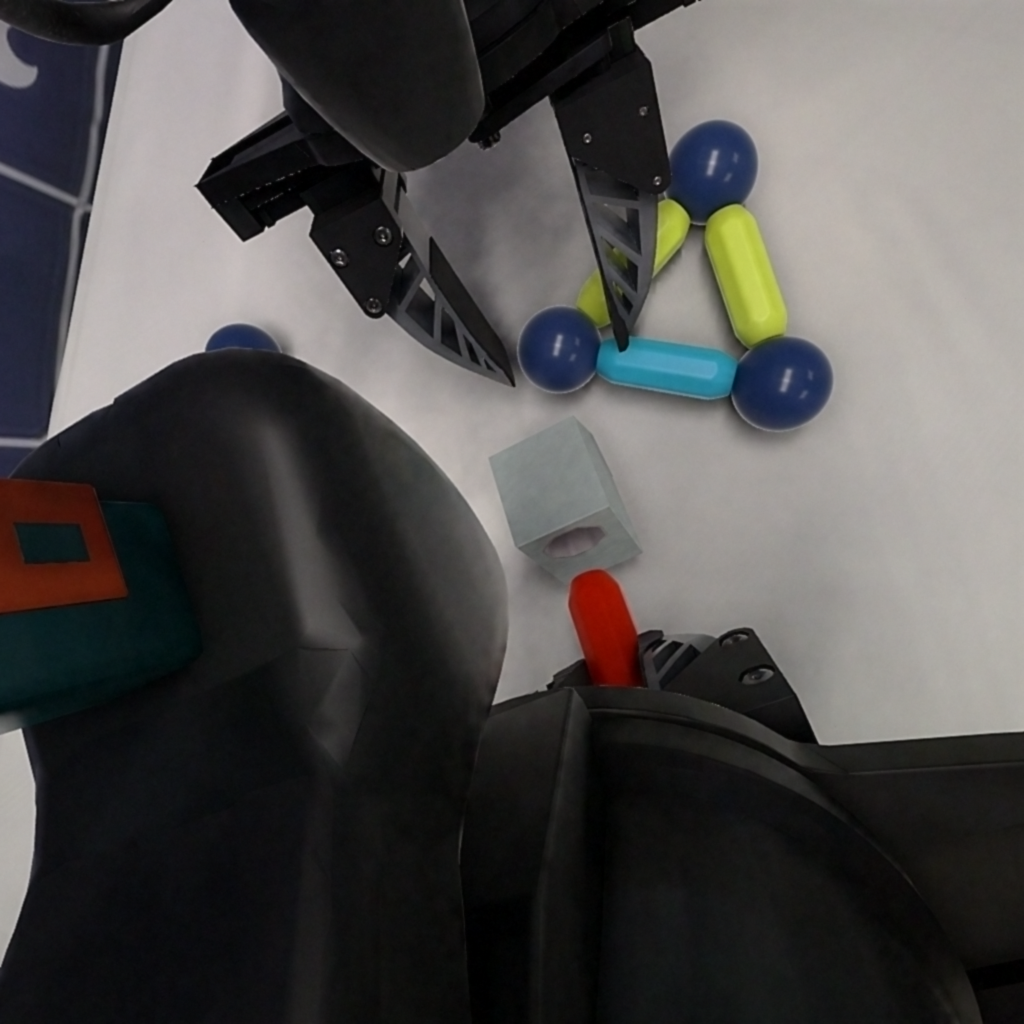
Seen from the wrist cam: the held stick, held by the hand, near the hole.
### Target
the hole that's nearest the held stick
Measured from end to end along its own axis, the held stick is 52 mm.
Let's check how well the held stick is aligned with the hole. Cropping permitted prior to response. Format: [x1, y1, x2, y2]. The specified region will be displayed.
[430, 440, 710, 720]
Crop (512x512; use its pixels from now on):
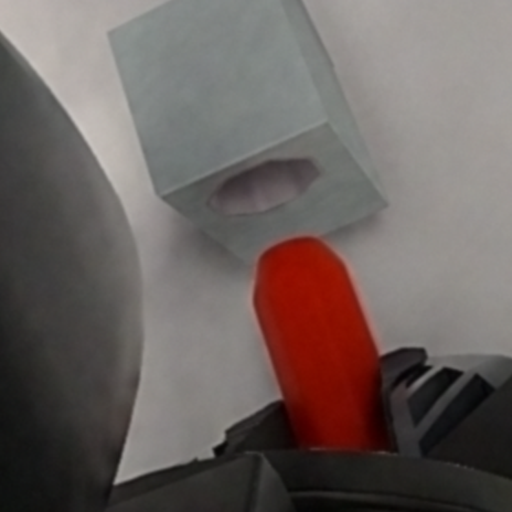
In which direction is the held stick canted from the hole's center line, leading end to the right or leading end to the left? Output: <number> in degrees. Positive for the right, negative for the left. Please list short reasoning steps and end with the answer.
Leading end at (289, 252)
30 mm back along its center line: (345, 409)
If it were straight, that would be at (346, 410)
The difference has a component of 1.3 px to the left
At about 5.92 px/mm, that's 1.3 / 5.92 = 0.2 mm
Its tail end leans asin(0.2 / 30) = 0° that way
Answer: 0
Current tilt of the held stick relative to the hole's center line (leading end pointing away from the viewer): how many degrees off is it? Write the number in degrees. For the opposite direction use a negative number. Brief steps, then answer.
If it were straight, the held stick would be seen about 70° from end-on
It's seen about 68° from end-on
Its tail end leans 70 - 68 = 2° toward the viewer, so its leading end points away from the viewer
Answer: 2
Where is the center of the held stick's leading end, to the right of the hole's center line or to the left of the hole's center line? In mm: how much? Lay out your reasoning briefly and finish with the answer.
Leading end at (289, 252), hole at (265, 187)
Gap along the axis ≈ 13.5 mm
Pushed straight in, it lands at (266, 188)
Its miss has a component of 0.9 px to the right
Scale that way ≈ 5.3 px/mm
Offset = 0.9 / 5.3 = 0.2 mm
Answer: 0.2 mm right
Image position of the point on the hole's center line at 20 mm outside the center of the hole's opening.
(300, 284)
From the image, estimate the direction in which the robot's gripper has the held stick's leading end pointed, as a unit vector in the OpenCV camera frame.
[-0.24, -0.83, 0.51]
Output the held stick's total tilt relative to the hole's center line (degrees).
3
